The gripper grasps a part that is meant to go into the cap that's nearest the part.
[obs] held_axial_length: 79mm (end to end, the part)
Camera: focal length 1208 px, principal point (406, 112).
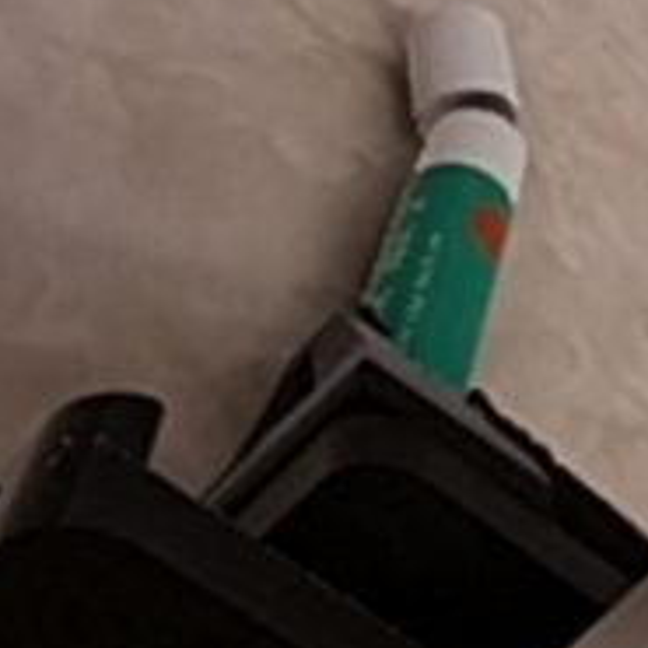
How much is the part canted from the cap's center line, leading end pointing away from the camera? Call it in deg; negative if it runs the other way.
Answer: 16
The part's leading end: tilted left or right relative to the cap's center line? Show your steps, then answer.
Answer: Leading end at (477, 148)
30 mm back along its center line: (441, 261)
If it were straight, that would be at (499, 291)
The difference has a component of 52.2 px left
At about 6.12 px/mm, that's 52.2 / 6.12 = 8.5 mm
Its rear end leans asin(8.5 / 30) = 16° that way, so its leading end points right
=> Right
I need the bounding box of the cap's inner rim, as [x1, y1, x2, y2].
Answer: [419, 90, 516, 152]
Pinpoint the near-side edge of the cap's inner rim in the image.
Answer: (462, 90)
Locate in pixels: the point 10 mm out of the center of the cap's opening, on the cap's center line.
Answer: (474, 165)
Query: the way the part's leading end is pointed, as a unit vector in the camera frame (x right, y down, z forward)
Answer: [0.24, -0.59, 0.77]
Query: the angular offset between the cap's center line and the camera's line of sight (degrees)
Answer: 51°
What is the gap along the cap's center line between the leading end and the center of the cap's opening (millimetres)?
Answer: 7.5 mm
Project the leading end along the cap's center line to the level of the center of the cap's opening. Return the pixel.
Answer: (472, 116)
